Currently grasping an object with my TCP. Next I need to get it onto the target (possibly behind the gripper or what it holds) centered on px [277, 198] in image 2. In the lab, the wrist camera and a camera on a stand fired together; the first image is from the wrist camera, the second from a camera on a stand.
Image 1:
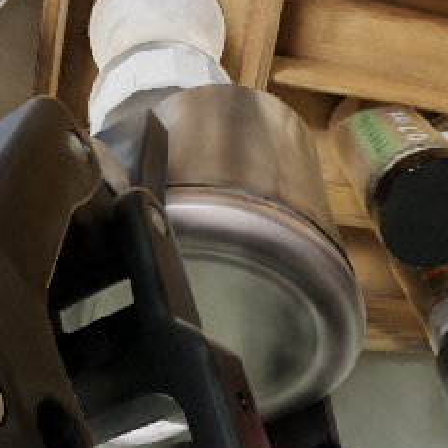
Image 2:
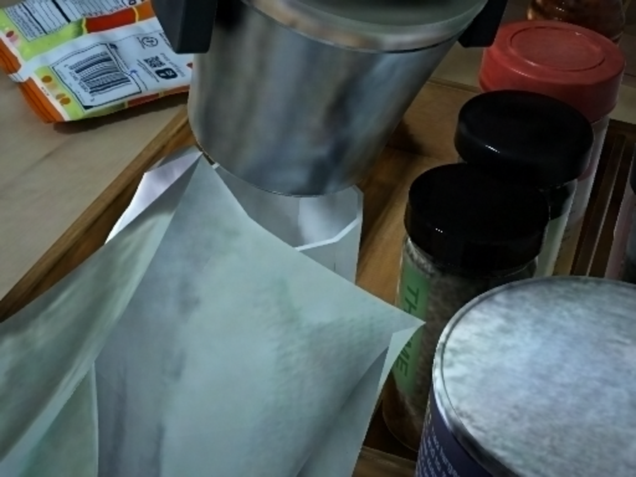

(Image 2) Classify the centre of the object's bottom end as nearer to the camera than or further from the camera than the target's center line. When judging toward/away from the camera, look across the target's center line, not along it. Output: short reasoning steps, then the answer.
Image 2: leading end at [284, 125], target at [277, 198]
Image 1: leading end at [225, 164], target at [166, 155]
Let g be the gap along the axis, d the offset away from image 2's camera, and s the offset to the right in image 2
s ≈ 0.6 mm
In image 2 it looks 18.1 mm out along the axis: 0.83 g + 0.56 d = 18.1
In image 1 it looks 15.1 mm across the axis (right is positive): 1.0 d + 0.1 s = 15.1
Solving: g = 11.7 mm, d = 15.0 mm
=> Further
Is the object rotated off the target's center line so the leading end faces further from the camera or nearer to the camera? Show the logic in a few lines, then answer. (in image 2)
If it were straight, the object would be seen about 59° from end-on
It's seen about 48° from end-on
Its tail end leans 59 - 48 = 11° nearer to the camera, so its leading end points further from the camera
=> Further
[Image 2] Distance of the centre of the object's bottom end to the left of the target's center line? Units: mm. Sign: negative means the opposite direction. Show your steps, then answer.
Leading end at [284, 125], target at [277, 198]
Gap along the axis ≈ 11.6 mm
Pushed straight on, it lands at [281, 165]
Its miss has a component of 2.3 px to the right
Scale that way ≈ 4.05 px/mm
Offset = 2.3 / 4.05 = 0.6 mm
=> -0.6
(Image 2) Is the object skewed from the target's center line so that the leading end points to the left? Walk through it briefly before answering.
Leading end at [284, 125]
30 mm back along its center line: [315, 32]
If it were straight, that would be at [291, 13]
The difference has a component of 25.2 px to the right
At about 4.35 px/mm, that's 25.2 / 4.35 = 5.8 mm
Its tail end leans asin(5.8 / 30) = 11° that way, so its leading end points to the left
=> Yes
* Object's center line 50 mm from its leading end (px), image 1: [206, 302]
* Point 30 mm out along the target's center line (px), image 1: [169, 202]
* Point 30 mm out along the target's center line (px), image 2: [284, 89]
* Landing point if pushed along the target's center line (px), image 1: [221, 148]
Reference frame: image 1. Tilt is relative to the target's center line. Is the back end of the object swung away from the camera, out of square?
Yes
